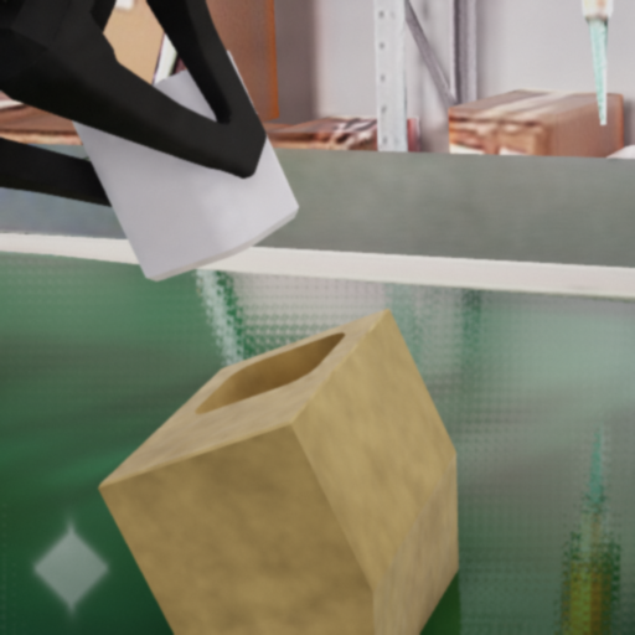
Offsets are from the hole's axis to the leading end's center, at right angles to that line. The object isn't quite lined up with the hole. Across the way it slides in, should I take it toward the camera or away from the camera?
toward
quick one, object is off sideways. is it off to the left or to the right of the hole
to the right
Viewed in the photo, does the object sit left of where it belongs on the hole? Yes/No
No
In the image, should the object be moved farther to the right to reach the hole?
No
